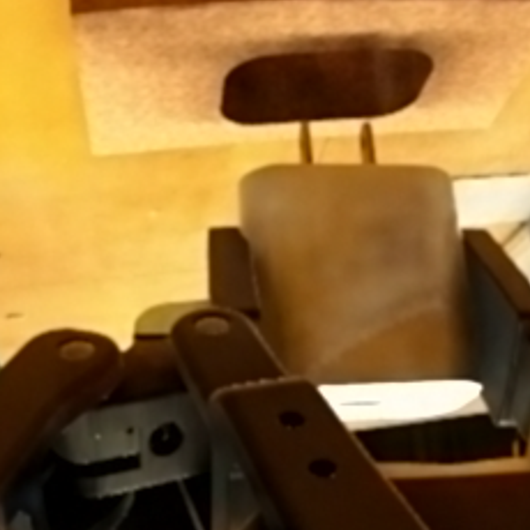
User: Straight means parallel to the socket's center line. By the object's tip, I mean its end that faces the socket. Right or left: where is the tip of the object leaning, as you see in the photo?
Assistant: right

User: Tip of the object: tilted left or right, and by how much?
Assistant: Right by 4°

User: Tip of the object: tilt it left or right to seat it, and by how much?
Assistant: Left by 4°

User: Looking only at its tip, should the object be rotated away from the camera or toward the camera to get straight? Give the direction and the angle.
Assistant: Toward the camera, 4°

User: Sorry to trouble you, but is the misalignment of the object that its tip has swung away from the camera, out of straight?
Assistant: Yes

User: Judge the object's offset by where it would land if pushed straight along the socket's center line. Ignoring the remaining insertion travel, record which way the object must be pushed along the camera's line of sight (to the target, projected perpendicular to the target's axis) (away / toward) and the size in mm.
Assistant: Toward, 1.5 mm

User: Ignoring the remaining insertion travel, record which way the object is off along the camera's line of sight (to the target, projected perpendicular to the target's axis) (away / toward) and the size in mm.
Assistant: Away, 1.5 mm

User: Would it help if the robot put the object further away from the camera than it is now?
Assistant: No
